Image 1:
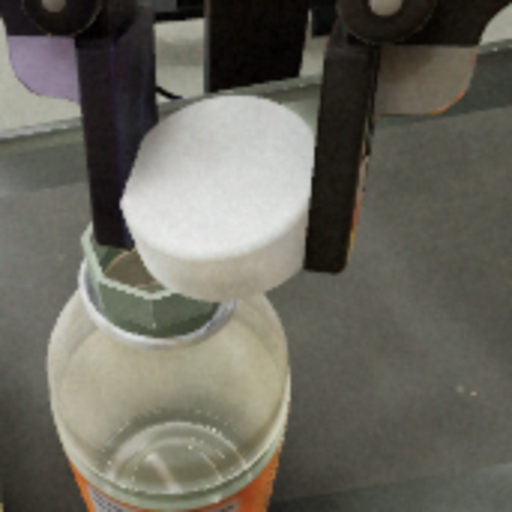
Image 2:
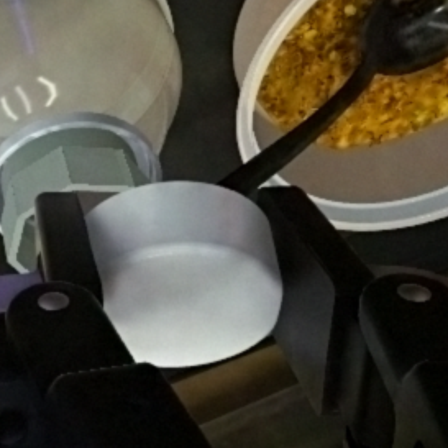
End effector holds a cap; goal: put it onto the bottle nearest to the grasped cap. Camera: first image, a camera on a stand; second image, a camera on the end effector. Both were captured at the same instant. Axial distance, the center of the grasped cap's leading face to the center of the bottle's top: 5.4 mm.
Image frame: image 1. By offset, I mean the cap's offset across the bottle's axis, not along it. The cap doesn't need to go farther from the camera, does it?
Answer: Yes, it does.
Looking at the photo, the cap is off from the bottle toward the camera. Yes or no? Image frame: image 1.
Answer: Yes
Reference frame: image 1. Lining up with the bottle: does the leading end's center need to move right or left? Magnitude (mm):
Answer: left, 13.3 mm
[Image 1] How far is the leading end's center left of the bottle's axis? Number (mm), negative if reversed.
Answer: -13.3
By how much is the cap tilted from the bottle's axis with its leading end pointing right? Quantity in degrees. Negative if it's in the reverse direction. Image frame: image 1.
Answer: 10.4
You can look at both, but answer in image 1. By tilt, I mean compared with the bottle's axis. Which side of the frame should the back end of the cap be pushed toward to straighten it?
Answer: Right
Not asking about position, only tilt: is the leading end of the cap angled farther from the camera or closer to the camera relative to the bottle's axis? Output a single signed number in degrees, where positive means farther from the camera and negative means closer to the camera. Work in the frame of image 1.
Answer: 3.9
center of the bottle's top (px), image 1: [156, 237]
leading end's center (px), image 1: [227, 220]
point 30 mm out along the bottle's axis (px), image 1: [148, 116]
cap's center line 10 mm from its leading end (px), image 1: [219, 186]
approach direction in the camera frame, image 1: [0.11, 0.48, 0.87]
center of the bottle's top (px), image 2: [87, 242]
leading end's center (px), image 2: [169, 247]
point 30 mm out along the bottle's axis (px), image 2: [127, 379]
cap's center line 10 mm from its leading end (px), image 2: [175, 294]
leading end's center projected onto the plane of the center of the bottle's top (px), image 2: [161, 225]
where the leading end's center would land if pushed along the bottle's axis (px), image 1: [226, 239]
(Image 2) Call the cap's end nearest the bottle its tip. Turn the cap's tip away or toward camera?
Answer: away
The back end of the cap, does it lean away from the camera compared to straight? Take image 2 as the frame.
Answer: Yes
